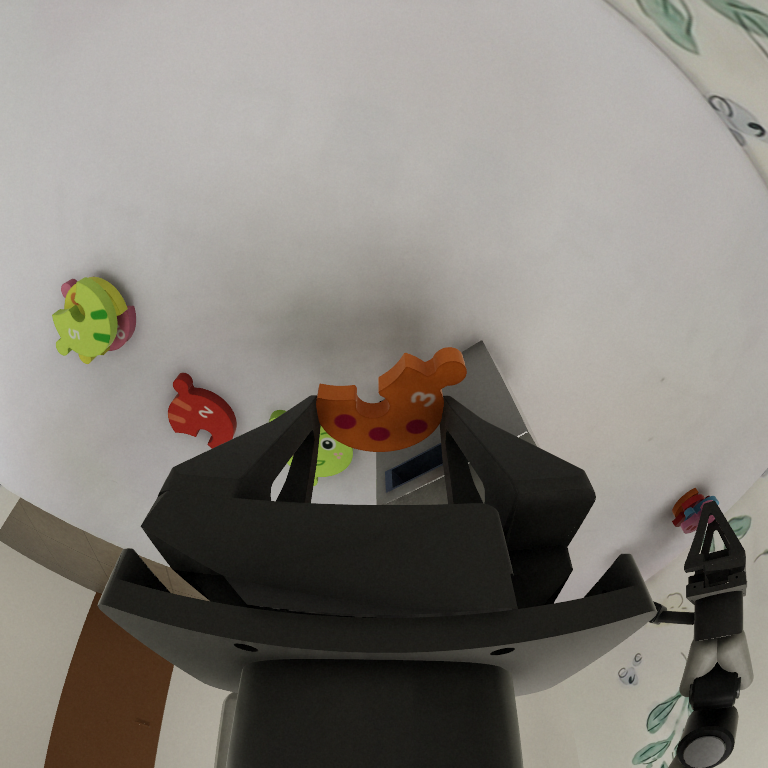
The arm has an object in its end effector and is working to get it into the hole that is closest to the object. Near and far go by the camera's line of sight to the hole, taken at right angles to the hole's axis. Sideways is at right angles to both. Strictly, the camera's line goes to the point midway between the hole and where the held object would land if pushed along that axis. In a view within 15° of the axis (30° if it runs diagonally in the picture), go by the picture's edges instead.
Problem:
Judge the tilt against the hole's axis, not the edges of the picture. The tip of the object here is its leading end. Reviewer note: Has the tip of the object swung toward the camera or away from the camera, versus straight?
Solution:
The tip has swung 6° away from the camera.

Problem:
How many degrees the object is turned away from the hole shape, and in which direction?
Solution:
5° clockwise
